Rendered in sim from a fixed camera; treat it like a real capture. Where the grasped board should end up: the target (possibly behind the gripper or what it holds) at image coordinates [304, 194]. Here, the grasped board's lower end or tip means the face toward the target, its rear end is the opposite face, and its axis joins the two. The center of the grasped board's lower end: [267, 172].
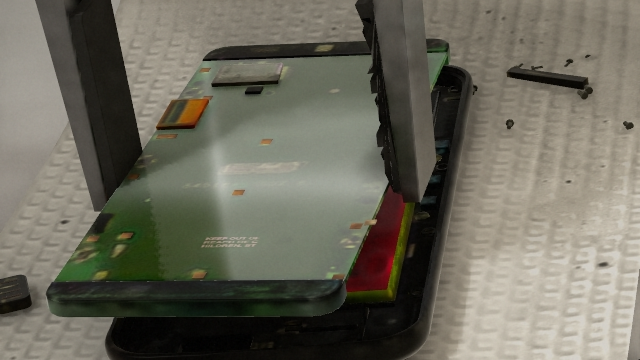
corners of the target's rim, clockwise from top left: [215, 82], [470, 61], [419, 339], [100, 358]
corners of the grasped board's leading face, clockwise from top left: [213, 60], [454, 51], [338, 316], [41, 318]
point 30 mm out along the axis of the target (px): [284, 79]
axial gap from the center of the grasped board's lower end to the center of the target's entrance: 12 mm
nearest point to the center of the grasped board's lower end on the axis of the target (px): [296, 148]
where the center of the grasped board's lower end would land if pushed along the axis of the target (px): [276, 218]
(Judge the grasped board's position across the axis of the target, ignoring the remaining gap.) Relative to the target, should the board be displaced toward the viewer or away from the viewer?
Away from the viewer
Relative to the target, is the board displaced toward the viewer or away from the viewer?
Toward the viewer
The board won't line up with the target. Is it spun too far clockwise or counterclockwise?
It's spun 5.3° too far clockwise.
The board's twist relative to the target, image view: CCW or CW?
CW
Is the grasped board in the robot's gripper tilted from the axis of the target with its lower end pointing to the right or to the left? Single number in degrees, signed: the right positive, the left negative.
-1.0
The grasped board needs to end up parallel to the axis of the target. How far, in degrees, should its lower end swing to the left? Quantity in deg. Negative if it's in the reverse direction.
-1.0
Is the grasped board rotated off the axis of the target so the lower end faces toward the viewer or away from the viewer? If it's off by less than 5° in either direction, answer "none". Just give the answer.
none
